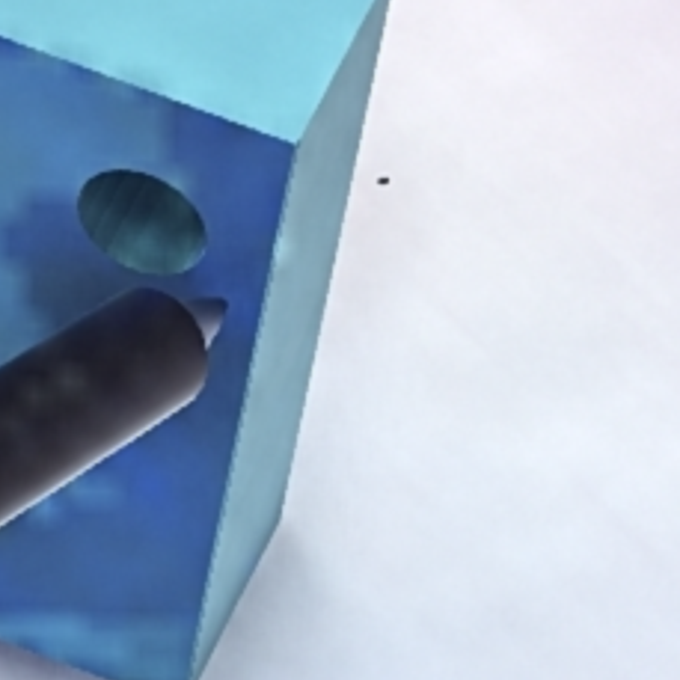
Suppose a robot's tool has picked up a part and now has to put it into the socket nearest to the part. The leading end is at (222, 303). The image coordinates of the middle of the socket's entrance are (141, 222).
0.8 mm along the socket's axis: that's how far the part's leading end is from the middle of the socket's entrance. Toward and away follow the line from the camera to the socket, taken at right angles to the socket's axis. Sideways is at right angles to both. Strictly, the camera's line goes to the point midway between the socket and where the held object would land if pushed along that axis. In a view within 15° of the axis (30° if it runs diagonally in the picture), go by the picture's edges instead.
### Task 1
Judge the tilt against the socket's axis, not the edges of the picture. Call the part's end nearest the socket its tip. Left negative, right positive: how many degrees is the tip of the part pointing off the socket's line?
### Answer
17°
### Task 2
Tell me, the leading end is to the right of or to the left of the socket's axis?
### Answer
Right
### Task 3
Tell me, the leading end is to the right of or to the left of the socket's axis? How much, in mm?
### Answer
Right, 8.5 mm
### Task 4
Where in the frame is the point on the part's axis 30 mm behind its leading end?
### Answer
(19, 433)
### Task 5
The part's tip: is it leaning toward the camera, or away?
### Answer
away
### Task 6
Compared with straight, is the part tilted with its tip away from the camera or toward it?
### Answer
It's tilted with its tip away from the camera.
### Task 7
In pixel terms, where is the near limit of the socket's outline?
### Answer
(163, 180)
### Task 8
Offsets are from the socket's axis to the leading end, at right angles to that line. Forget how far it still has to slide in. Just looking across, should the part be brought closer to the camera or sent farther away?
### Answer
closer
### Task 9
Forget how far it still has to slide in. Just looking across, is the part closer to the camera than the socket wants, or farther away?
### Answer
farther away
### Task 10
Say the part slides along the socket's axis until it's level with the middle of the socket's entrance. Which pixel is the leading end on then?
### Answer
(226, 297)
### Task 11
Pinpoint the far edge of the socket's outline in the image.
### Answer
(120, 263)
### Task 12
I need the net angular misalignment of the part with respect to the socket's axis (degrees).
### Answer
23°
